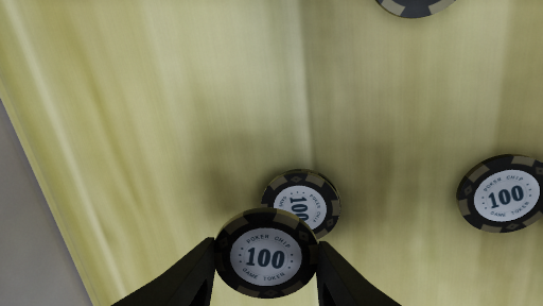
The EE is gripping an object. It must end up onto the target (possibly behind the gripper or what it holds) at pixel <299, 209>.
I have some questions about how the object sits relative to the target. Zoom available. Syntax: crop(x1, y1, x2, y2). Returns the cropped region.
crop(130, 66, 370, 306)
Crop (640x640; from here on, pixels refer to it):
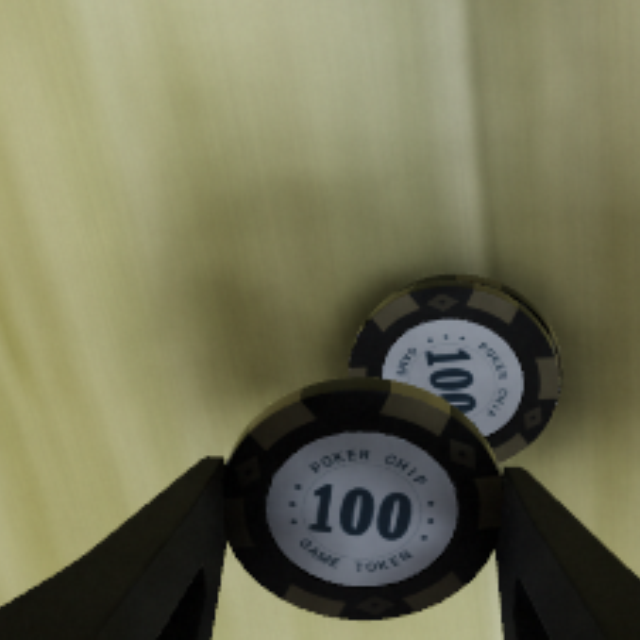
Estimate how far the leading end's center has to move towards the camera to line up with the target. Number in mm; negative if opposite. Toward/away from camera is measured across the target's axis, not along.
-2
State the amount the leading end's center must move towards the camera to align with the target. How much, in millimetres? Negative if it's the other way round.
-2
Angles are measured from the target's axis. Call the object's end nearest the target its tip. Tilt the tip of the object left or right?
Right
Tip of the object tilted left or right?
Left
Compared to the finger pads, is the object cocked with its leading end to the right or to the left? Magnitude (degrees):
Hard to tell from this view: somewhere between 15° left and 14° right. A closer look or another angle would help.
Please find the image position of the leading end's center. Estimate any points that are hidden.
(362, 497)
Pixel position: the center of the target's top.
(451, 383)
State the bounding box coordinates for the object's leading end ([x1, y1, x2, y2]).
[224, 376, 502, 603]
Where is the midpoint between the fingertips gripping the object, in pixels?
(362, 496)
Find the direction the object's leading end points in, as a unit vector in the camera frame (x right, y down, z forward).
[0.01, -0.35, 0.94]
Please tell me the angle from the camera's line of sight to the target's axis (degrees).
31°
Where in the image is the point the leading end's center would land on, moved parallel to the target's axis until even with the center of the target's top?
(393, 362)
